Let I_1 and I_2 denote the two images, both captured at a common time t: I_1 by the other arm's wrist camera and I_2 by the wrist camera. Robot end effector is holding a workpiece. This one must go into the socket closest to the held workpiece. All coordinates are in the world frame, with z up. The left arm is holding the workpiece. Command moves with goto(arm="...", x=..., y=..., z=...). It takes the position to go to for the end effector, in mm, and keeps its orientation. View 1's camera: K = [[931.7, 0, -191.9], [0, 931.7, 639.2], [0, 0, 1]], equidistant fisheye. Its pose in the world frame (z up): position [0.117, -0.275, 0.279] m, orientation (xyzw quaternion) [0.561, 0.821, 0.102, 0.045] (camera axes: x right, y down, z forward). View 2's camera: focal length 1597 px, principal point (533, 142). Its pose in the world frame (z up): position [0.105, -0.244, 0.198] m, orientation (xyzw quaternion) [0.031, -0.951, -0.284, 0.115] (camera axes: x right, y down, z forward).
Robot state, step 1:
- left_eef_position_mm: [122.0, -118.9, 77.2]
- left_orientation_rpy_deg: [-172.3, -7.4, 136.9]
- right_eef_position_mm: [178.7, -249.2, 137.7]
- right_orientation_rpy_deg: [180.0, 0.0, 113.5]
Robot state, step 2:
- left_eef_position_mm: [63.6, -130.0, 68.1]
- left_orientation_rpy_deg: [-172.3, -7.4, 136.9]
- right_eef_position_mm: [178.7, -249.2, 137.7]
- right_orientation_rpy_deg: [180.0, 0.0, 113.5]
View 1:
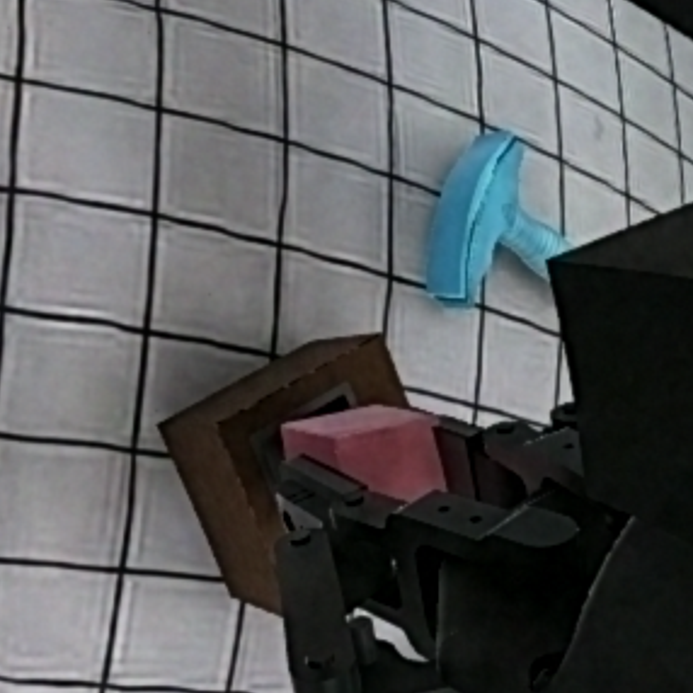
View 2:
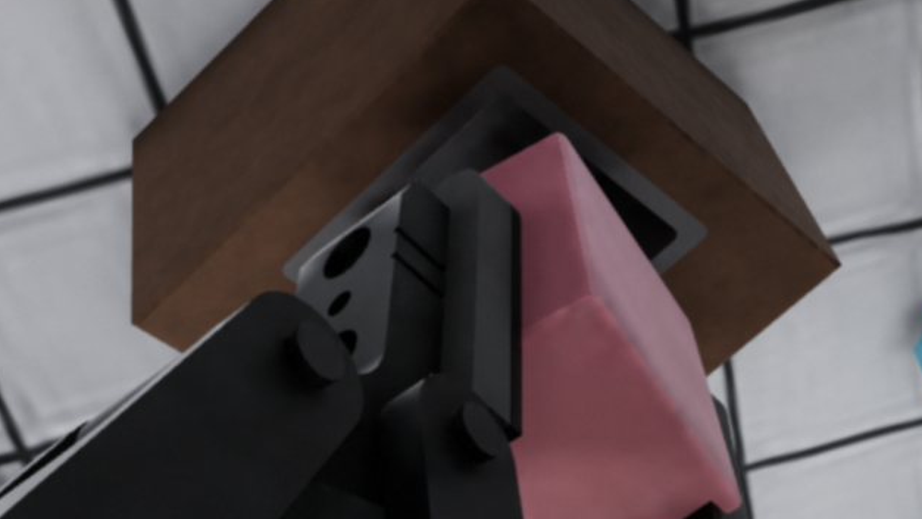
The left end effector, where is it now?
[63.6, -130.0, 68.1]
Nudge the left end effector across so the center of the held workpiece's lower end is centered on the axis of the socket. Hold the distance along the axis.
goto(arm="left", x=62.8, y=-127.8, z=68.1)
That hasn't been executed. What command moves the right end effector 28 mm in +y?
goto(arm="right", x=178.7, y=-221.2, z=137.7)
